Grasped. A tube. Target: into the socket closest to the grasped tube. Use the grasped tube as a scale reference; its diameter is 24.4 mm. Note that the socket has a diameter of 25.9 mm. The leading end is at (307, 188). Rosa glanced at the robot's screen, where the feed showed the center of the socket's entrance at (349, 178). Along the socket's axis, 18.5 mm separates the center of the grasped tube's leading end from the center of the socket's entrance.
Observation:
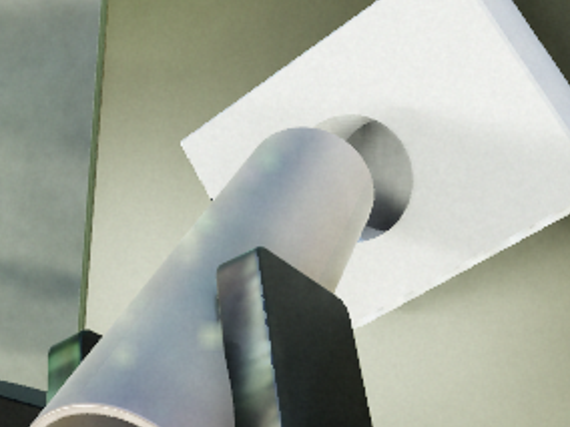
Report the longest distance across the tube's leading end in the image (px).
133
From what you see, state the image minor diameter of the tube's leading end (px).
117
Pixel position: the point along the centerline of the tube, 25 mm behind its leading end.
(272, 246)
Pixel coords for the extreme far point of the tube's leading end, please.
(246, 195)
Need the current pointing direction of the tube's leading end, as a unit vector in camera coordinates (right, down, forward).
[0.38, -0.35, 0.86]
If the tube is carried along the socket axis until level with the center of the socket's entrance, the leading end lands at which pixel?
(342, 184)
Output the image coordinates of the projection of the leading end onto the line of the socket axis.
(315, 181)
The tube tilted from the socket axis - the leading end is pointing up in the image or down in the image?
up
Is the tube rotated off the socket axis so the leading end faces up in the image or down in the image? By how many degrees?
21° up
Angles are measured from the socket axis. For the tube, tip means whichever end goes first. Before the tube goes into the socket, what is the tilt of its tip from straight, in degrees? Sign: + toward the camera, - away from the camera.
-5°
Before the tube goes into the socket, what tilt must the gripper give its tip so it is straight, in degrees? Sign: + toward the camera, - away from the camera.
+5°
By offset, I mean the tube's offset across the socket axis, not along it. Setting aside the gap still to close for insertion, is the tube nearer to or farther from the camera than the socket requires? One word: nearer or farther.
farther
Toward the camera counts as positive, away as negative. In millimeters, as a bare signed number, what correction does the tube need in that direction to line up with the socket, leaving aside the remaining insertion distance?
2
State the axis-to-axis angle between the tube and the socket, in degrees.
21
